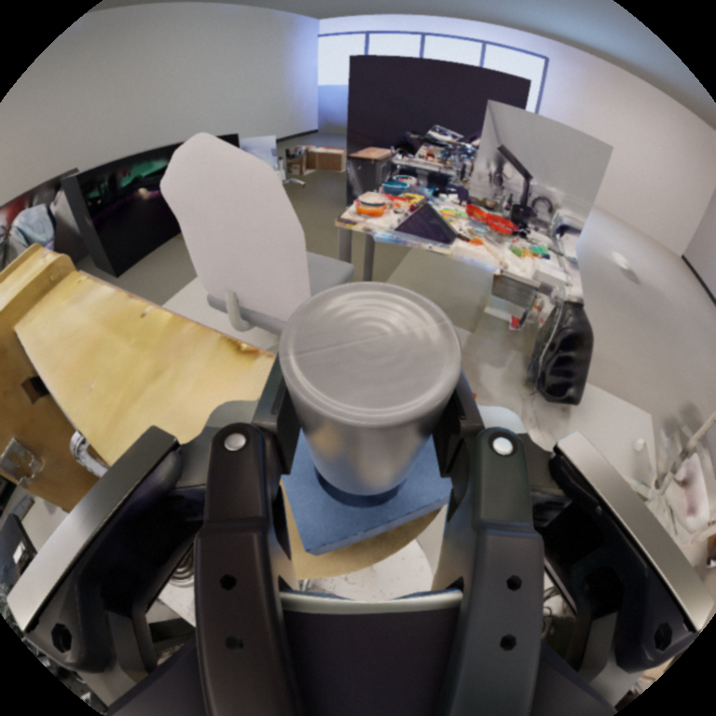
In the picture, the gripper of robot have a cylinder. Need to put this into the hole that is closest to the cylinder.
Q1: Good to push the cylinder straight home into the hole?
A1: Yes. It's lined up and straight, so push it straight in.
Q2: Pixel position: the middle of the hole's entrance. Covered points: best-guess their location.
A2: [361, 460]
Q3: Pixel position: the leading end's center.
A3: [364, 442]
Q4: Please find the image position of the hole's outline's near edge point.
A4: [354, 507]
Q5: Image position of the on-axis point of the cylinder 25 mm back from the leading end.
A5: [367, 414]
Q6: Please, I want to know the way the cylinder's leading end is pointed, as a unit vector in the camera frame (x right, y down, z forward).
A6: [-0.02, 0.61, 0.79]
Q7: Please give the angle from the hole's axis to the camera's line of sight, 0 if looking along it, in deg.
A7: 20.3
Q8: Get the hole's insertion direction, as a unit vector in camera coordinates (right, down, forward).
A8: [-0.04, 0.63, 0.77]
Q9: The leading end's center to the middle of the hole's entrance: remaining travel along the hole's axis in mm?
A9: 20.2 mm
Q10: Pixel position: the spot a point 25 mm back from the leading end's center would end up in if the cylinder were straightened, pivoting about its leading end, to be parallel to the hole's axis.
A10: [368, 412]
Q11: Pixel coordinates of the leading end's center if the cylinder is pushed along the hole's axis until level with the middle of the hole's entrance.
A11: [361, 460]
